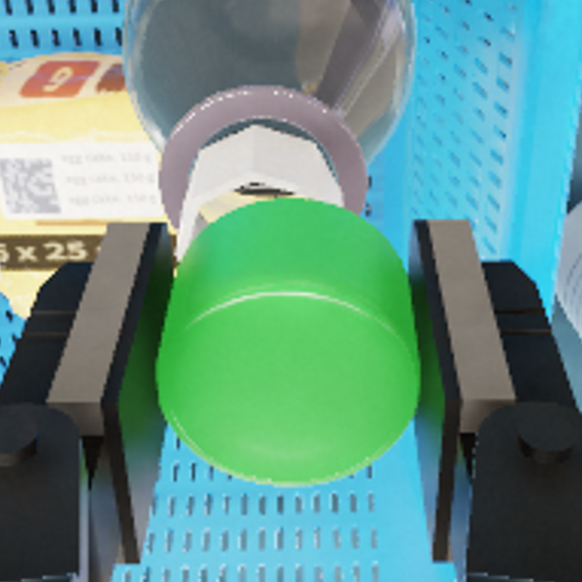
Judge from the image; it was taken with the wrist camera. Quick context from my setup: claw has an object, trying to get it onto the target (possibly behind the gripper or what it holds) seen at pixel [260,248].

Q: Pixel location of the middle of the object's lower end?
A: (291, 303)
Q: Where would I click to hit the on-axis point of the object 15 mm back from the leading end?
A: (288, 373)
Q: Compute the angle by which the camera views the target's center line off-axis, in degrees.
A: 31°
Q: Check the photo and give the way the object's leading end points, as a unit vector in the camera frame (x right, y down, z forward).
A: [0.01, -0.57, 0.82]
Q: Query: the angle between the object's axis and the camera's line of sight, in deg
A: 34°
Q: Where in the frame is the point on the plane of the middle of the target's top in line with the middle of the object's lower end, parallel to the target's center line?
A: (292, 219)
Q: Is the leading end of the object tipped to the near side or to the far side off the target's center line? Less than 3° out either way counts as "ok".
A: ok
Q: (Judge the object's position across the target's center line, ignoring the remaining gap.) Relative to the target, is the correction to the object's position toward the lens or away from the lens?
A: Away from the lens
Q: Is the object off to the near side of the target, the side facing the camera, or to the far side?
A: near
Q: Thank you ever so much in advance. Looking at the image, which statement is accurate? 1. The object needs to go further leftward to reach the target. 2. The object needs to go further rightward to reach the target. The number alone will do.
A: 1
